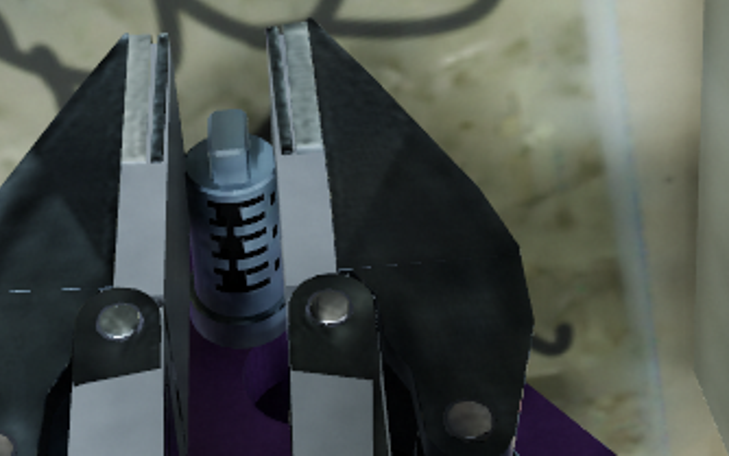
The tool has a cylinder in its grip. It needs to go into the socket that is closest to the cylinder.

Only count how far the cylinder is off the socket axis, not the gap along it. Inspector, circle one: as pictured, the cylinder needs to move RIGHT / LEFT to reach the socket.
Right

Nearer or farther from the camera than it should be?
farther
